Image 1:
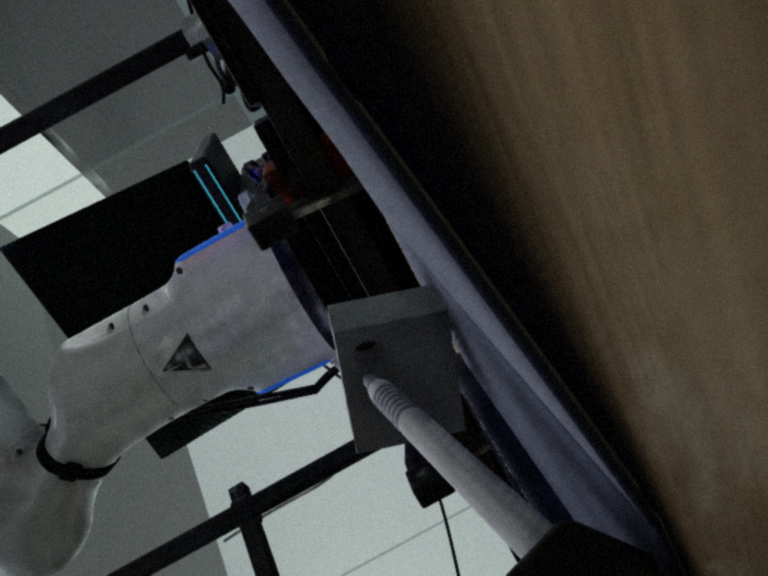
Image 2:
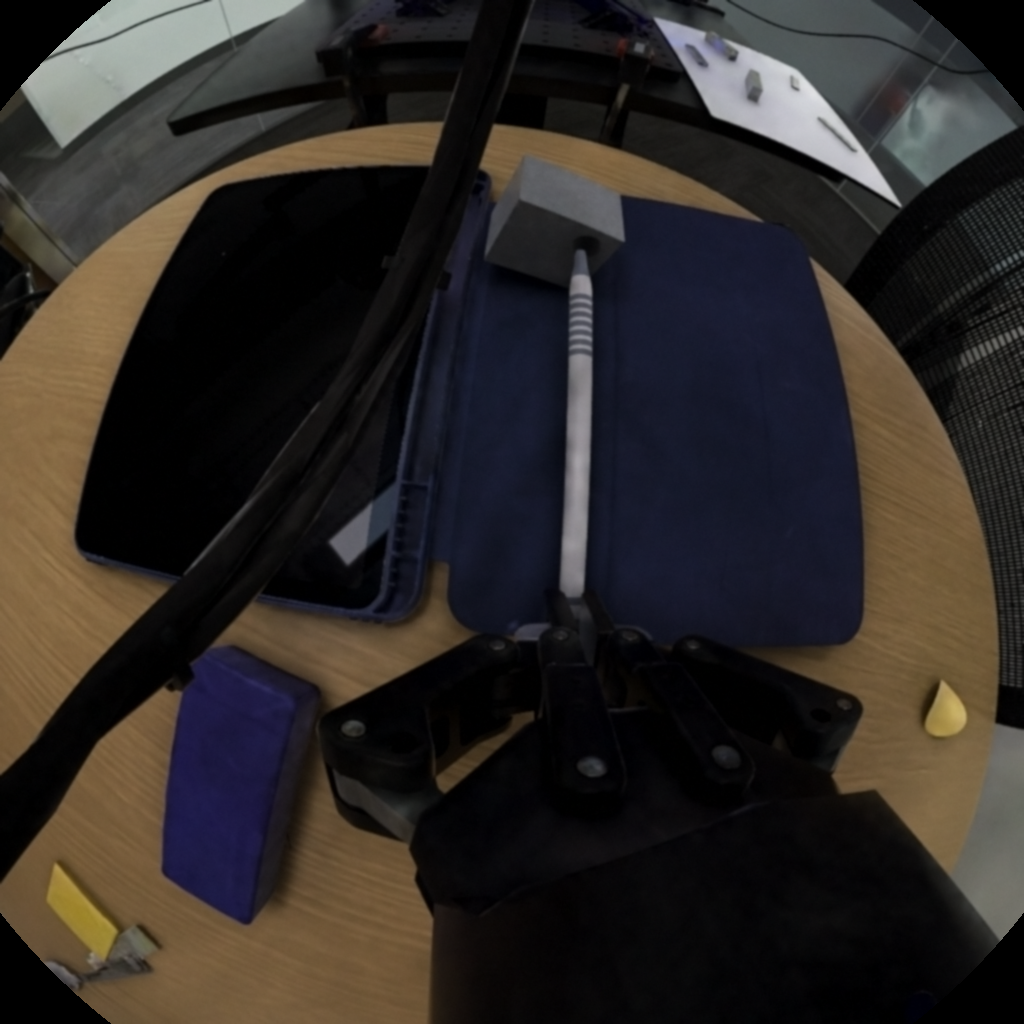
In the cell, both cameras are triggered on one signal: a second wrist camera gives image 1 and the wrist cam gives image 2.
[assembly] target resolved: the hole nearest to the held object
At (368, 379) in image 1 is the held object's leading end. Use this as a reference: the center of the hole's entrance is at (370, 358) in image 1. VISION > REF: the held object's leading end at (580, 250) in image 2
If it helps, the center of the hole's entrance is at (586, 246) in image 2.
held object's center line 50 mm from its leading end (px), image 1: (411, 421)
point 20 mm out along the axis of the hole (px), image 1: (377, 378)
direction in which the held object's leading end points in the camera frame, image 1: [-0.27, -0.12, 0.95]
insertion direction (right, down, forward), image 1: [-0.14, -0.25, 0.96]
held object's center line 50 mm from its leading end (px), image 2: (580, 356)
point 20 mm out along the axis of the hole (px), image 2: (586, 278)
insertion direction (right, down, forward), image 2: [0.08, -0.98, 0.20]
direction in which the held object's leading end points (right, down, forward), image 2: [0.05, -1.00, 0.02]
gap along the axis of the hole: 8 mm
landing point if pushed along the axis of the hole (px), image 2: (580, 239)
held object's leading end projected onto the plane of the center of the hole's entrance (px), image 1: (365, 371)

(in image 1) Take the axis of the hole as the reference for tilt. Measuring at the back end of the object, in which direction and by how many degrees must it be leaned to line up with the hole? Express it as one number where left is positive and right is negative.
+10°

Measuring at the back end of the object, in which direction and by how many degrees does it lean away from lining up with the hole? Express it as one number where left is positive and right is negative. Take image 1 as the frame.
-10°

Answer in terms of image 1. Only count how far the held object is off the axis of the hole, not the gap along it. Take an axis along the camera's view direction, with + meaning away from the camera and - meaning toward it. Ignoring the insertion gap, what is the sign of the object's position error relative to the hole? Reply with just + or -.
+

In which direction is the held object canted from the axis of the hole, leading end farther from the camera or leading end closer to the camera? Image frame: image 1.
farther

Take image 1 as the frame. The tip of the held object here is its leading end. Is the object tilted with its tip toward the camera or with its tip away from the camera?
It's tilted 4° with its tip away from the camera.

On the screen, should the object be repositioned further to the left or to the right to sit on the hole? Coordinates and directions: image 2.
It should be repositioned further to the right.

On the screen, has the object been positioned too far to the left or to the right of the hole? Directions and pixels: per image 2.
It has been positioned too far to the left.

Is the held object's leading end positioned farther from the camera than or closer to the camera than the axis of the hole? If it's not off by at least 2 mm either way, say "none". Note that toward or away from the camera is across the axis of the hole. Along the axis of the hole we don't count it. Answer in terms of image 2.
closer

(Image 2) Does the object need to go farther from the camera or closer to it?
Farther from the camera, by 5 mm.
